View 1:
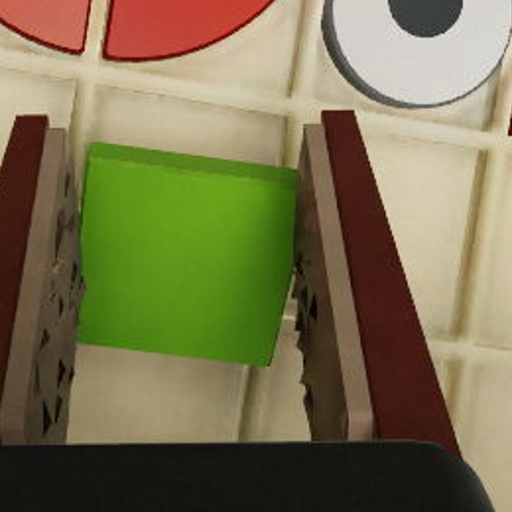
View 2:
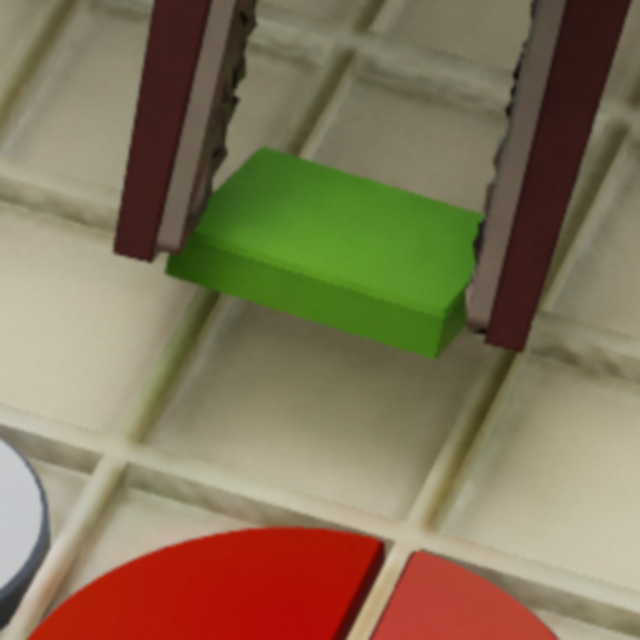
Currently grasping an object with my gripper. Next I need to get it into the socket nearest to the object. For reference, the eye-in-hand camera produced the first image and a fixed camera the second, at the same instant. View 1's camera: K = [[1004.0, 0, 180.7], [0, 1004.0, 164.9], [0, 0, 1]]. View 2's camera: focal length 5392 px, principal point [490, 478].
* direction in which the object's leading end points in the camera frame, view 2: [-0.22, 0.89, 0.40]

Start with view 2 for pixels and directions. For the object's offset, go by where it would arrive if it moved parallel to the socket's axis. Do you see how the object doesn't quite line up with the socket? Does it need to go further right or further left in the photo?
It needs to go further left.

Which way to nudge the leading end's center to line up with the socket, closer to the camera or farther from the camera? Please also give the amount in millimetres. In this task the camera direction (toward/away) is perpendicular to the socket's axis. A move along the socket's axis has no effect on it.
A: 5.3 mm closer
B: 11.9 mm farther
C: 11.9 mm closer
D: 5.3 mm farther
A

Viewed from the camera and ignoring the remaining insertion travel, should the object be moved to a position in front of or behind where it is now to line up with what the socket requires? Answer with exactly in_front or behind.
in_front

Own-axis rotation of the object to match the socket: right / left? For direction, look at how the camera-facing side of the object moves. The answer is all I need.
left

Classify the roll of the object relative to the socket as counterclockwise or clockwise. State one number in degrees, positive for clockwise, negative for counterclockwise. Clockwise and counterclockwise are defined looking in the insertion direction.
-2
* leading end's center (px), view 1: [183, 249]
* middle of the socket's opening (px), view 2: [325, 381]
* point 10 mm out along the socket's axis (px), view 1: [186, 205]
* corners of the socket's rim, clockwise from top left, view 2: [247, 245], [510, 319], [406, 522], [135, 443]
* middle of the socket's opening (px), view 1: [177, 200]
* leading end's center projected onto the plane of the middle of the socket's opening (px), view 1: [175, 242]
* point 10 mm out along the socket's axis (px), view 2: [324, 306]
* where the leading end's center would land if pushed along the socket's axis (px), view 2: [340, 338]

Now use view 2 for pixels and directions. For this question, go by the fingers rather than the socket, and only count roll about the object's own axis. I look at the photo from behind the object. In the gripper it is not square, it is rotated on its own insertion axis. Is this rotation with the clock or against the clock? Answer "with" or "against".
with

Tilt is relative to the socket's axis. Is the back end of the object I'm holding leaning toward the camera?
No.

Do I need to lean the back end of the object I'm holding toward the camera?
Yes.
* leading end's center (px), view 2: [340, 271]
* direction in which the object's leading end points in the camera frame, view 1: [0.01, -0.46, 0.89]

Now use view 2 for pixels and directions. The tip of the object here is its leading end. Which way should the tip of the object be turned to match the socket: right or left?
Right

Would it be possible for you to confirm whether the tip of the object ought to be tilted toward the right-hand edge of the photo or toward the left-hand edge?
It ought to be tilted toward the right-hand edge.

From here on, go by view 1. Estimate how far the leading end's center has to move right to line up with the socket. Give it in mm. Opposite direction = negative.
0.3

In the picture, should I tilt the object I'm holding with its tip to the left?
Yes

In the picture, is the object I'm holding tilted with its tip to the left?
No
